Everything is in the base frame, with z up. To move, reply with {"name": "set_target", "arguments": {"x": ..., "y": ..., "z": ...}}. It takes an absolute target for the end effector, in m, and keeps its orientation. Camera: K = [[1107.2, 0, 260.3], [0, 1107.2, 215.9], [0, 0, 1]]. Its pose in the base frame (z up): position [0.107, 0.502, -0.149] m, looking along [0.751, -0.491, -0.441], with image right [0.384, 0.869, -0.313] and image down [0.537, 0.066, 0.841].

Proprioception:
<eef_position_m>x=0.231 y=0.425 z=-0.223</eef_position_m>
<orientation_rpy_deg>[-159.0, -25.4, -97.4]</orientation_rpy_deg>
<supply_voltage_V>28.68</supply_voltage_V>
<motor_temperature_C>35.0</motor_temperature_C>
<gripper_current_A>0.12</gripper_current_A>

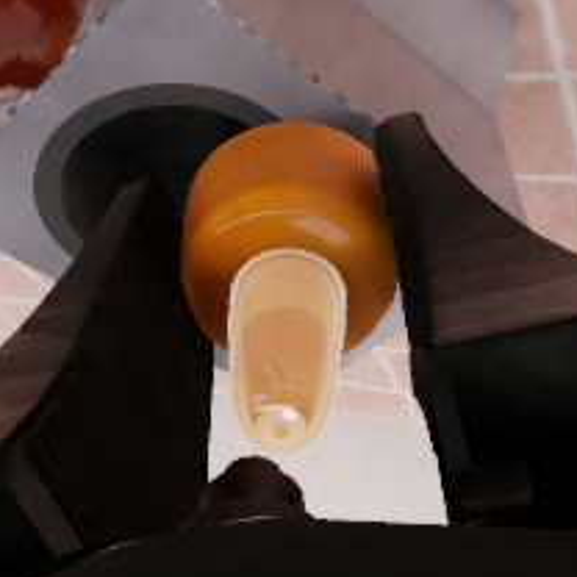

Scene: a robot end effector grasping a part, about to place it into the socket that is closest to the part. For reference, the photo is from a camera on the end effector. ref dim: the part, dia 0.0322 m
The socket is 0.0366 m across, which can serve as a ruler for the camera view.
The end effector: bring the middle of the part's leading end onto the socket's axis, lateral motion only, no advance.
{"name": "set_target", "arguments": {"x": 0.227, "y": 0.409, "z": -0.216}}
